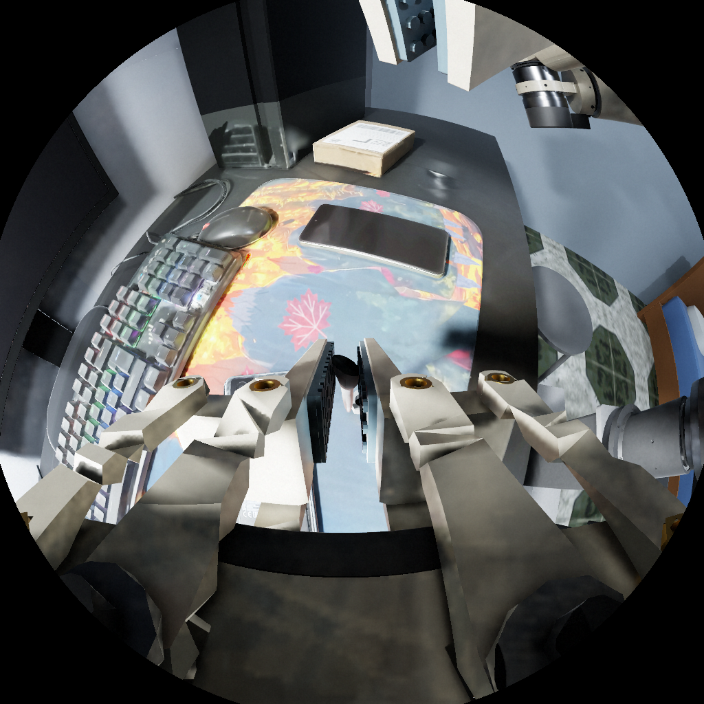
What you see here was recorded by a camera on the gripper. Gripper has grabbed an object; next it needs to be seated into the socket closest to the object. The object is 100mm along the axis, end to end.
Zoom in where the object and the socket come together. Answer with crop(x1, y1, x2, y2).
crop(280, 350, 380, 450)
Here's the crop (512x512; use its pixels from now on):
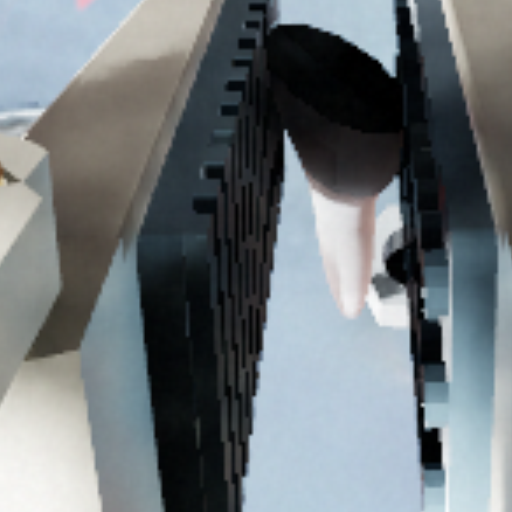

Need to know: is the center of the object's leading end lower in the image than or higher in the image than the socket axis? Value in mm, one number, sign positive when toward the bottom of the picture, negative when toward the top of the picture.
7.3

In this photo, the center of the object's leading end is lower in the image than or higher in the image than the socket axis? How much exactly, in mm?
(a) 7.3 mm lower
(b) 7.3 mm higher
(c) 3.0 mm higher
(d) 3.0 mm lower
a

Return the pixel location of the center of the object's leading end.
[351, 305]

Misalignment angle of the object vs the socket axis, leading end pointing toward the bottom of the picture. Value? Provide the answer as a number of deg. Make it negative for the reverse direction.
0

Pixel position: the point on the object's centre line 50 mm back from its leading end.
[346, 232]

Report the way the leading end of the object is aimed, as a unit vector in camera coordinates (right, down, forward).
[0.00, 0.37, 0.93]

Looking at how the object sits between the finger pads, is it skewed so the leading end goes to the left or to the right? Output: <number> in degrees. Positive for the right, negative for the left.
0

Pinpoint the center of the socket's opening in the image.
[414, 255]

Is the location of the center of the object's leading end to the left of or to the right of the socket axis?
left

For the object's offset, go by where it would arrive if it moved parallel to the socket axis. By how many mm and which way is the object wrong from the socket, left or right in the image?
9.0 mm left

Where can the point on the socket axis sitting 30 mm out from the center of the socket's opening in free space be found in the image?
[421, 207]

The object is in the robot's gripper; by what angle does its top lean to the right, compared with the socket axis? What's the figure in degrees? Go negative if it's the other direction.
0

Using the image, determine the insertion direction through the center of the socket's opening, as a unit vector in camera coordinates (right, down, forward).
[0.00, 0.38, 0.93]
